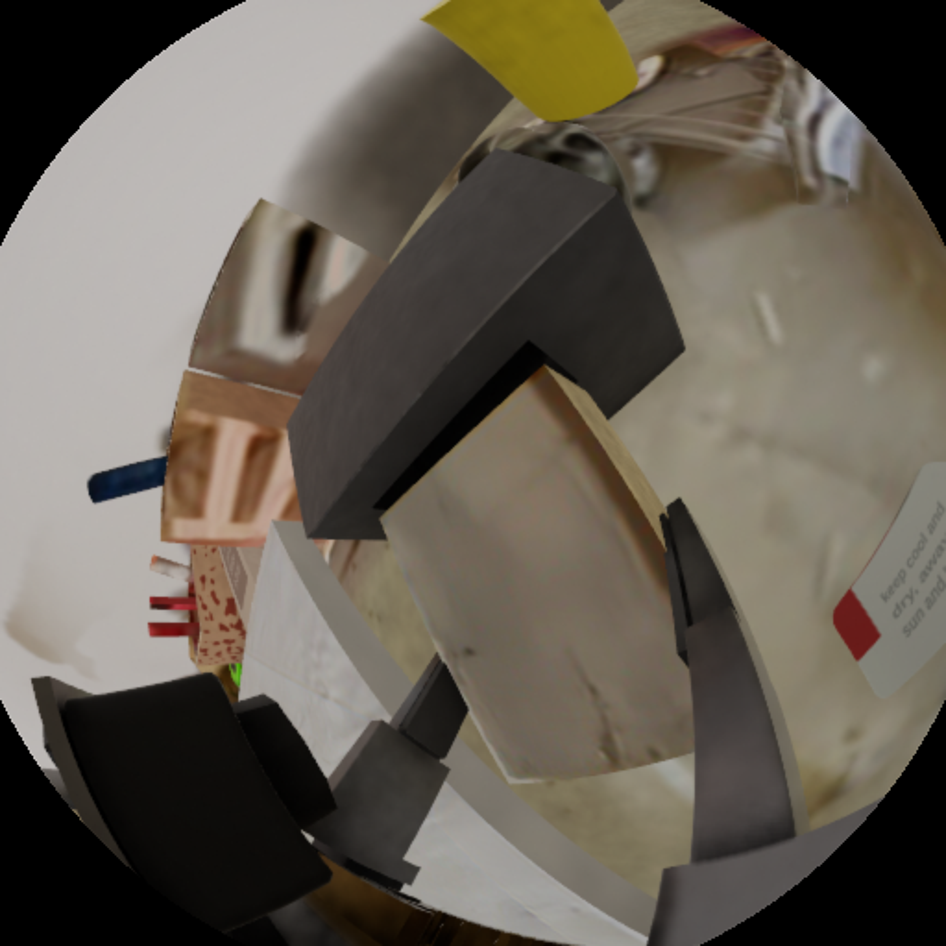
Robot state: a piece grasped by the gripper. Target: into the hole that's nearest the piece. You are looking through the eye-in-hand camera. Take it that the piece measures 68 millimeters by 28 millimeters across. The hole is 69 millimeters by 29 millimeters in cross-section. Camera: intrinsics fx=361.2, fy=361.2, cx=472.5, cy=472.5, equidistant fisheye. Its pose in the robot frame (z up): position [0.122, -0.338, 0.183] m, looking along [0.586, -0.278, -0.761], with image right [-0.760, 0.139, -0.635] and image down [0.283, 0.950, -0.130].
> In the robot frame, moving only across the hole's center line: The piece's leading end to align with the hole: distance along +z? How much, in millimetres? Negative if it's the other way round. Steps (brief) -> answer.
Move right ≈ -0.2 mm, along [-0.82, -0.33, -0.47]
Move farther from the camera ≈ -0.4 mm, along [0.43, 0.17, -0.88]
z: -0.2 × -0.47 + -0.4 × -0.88 = 0.4 mm
Answer: +0.4
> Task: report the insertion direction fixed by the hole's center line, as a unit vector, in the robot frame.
[0.37, -0.93, 0.00]
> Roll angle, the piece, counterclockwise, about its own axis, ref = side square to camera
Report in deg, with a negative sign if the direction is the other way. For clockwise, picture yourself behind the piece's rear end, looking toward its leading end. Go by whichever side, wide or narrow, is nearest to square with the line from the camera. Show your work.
Across its leading end, its midline runs from [411, 515] to [568, 379]
Square to the camera, that would run from [379, 511] to [578, 403]
So it's rolled about 30° counterclockwise
Answer: +30
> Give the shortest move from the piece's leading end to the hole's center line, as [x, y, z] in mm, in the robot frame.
[0.0, 0.0, 0.4]
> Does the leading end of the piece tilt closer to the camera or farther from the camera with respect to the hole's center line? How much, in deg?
Closer, 7°
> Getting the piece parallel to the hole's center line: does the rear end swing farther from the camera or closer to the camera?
Closer
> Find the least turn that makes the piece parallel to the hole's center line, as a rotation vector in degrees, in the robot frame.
[6, 2, 4]
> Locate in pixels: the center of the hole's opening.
[471, 445]
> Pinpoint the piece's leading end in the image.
[478, 457]
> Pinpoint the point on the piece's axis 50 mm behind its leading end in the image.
[563, 614]
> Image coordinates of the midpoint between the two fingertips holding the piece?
[564, 599]
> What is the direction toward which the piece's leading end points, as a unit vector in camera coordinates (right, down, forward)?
[-0.43, -0.83, 0.36]
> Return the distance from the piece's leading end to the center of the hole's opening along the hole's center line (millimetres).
4.4 mm
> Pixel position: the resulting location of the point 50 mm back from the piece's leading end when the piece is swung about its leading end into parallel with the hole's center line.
[565, 614]
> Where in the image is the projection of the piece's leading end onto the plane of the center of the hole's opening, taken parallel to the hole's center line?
[472, 445]
